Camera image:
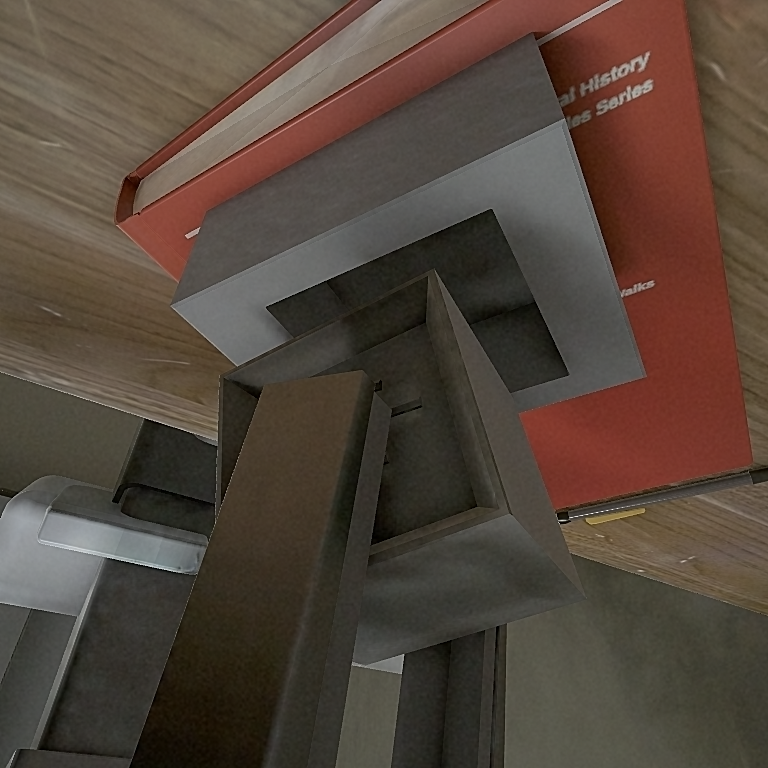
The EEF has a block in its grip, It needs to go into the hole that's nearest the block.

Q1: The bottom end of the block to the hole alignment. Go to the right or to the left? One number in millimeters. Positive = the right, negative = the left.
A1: 11.9

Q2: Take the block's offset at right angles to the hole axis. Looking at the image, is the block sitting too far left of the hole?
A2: Yes

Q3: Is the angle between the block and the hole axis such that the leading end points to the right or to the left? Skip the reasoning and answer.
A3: Left

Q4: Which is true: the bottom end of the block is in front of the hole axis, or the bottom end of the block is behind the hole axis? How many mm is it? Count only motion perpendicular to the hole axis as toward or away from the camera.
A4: 1.4 mm behind

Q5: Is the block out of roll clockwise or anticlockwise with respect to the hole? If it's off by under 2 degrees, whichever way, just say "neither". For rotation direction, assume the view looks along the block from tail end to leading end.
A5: neither

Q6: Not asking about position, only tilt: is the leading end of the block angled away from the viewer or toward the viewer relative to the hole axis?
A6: Toward

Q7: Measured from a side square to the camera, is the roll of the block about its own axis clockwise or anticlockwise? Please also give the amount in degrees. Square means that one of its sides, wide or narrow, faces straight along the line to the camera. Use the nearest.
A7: 21 degrees anticlockwise
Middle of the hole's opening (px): (425, 343)
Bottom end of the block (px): (378, 387)
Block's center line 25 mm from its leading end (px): (395, 475)
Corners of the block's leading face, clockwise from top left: (218, 374), (433, 267), (512, 397), (341, 468)
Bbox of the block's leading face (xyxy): [218, 267, 512, 468]
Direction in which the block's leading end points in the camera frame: [-0.15, -0.77, 0.62]
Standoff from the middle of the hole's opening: 13.9 mm
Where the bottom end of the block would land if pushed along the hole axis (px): (380, 346)
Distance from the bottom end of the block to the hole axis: 12.0 mm
